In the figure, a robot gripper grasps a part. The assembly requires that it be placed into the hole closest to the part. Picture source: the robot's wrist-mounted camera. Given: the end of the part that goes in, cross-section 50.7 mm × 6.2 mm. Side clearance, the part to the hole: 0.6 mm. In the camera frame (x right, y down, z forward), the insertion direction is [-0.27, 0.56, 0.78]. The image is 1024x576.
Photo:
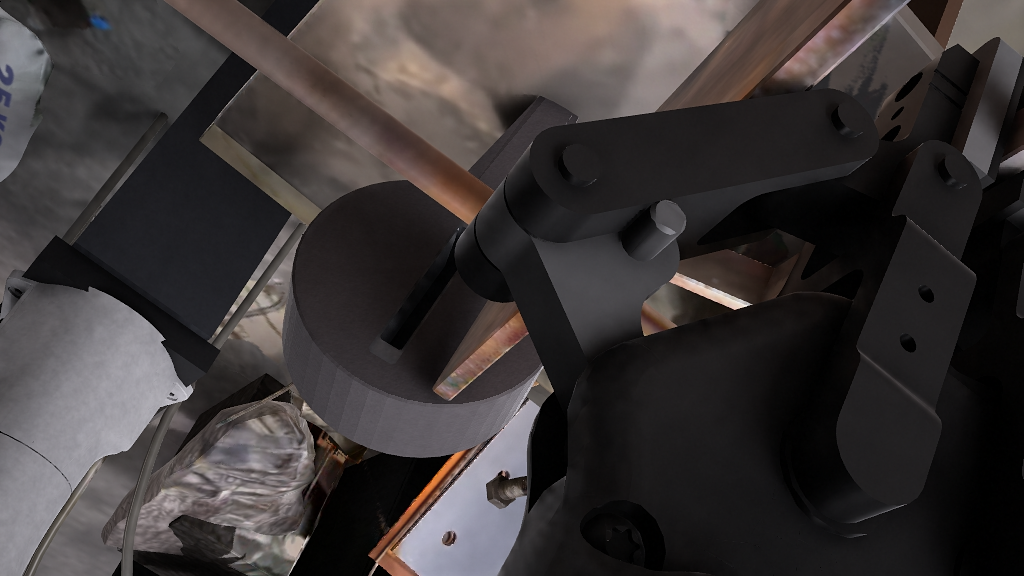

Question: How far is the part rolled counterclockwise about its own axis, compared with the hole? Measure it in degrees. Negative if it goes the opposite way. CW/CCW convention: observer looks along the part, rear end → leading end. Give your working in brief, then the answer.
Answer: Across its leading end, its midline runs from [472, 324] to [489, 336]
Matched to the hole, that would run from [472, 324] to [489, 336]
So it's rolled about 0°
So: 0
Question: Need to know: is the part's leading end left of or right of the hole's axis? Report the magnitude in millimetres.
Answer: Right, 18.5 mm
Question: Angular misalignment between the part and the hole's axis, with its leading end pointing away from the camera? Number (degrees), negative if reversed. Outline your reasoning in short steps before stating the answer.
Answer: Leading end at [480, 330]
50 mm back along its center line: [551, 259]
If it were straight, that would be at [529, 224]
The difference has a component of 21.1 px towards the camera
At about 3.01 px/mm, that's 21.1 / 3.01 = 7.0 mm
Its rear end leans asin(7.0 / 50) = 8° that way, so its leading end points away from the camera
So: 8
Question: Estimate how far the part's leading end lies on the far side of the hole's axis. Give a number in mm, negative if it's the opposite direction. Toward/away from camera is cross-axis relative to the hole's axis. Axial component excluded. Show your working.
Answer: Leading end at [480, 330], hole at [432, 284]
Gap along the axis ≈ 5.7 mm
Pushed straight in, it lands at [476, 340]
Its miss has a component of 35.0 px towards the camera
Scale that way ≈ 2.72 px/mm
Offset = 35.0 / 2.72 = 12.9 mm
So: -12.9
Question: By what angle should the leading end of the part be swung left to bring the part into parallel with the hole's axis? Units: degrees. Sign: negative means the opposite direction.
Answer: -9
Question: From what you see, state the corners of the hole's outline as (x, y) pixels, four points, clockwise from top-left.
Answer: [460, 224], [480, 236], [400, 350], [378, 338]
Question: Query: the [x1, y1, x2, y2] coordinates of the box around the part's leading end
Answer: [429, 262, 527, 403]
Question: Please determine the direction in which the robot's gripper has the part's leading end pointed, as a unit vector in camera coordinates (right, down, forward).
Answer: [-0.37, 0.39, 0.84]
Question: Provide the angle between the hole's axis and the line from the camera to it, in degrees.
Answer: 37°
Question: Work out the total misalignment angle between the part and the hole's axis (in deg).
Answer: 12°
